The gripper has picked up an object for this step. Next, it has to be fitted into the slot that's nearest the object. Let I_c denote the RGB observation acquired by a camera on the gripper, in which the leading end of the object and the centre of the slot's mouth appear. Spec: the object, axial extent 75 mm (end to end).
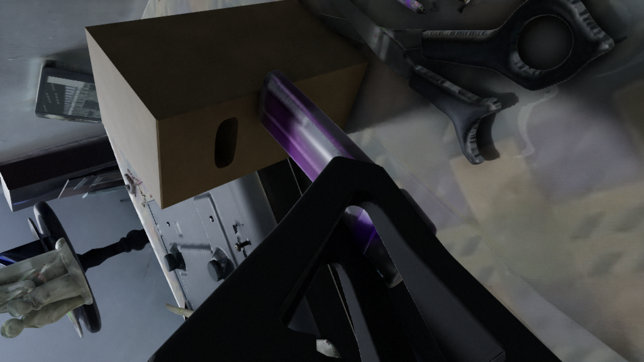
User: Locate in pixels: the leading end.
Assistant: (268, 97)

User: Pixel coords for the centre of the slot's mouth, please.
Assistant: (225, 144)

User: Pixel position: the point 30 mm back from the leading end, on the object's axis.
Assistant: (317, 152)

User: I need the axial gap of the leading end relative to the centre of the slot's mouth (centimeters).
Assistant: 0.2 cm

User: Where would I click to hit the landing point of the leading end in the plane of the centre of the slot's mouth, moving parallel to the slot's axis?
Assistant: (265, 95)

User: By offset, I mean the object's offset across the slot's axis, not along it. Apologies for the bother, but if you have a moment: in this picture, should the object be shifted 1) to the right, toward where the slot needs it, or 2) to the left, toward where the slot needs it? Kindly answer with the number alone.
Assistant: 2

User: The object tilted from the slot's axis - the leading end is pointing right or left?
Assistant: Right

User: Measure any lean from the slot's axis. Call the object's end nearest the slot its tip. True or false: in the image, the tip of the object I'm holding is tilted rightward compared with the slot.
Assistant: True

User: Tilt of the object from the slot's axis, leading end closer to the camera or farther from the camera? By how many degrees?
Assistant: Farther, 3.1 degrees

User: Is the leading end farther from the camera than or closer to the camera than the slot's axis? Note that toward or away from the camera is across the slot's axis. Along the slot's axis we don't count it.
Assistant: Closer
